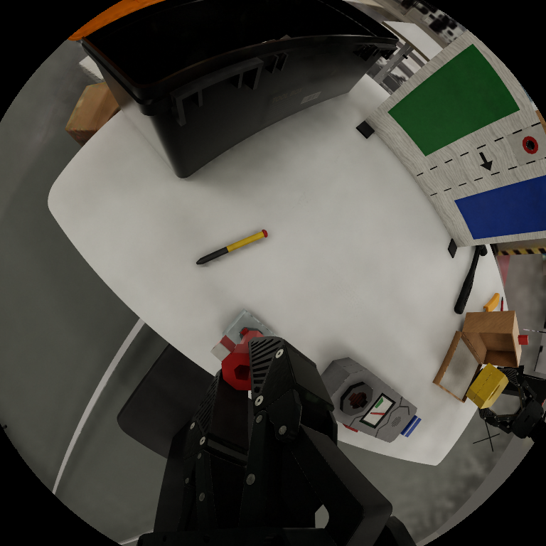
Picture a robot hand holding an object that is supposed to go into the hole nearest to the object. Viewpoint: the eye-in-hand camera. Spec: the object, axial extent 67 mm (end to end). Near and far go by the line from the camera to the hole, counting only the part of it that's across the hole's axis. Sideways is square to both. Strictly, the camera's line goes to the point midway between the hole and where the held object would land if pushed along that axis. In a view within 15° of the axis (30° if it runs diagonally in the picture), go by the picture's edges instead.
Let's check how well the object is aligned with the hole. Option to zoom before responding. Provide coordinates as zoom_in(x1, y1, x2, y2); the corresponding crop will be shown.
zoom_in(220, 280, 320, 380)
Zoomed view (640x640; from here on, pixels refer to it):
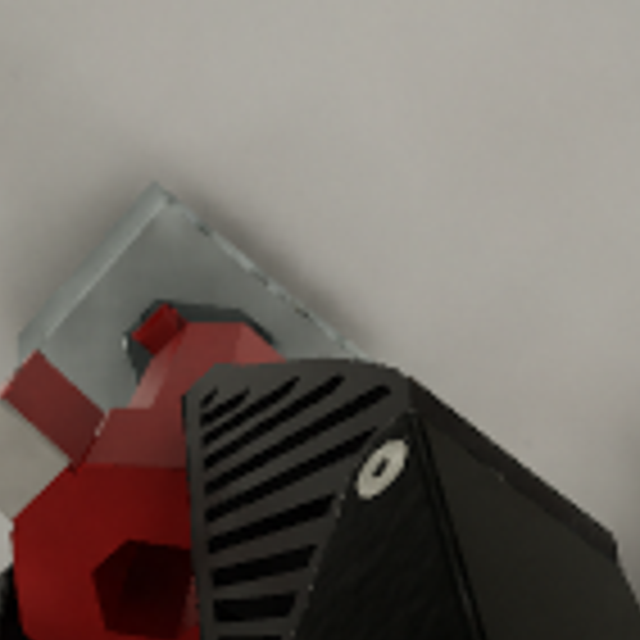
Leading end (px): (221, 378)
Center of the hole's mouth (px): (214, 379)
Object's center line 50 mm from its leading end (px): (174, 523)
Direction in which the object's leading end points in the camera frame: [0.03, -0.05, 1.00]
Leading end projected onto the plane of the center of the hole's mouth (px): (212, 359)
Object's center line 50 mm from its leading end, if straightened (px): (281, 500)

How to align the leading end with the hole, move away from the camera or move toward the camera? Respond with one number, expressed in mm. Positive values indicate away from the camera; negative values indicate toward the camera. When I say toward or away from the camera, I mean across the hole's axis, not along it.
3.3

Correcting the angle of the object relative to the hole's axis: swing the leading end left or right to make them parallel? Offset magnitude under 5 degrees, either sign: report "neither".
Left

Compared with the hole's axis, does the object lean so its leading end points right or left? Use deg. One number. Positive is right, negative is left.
15
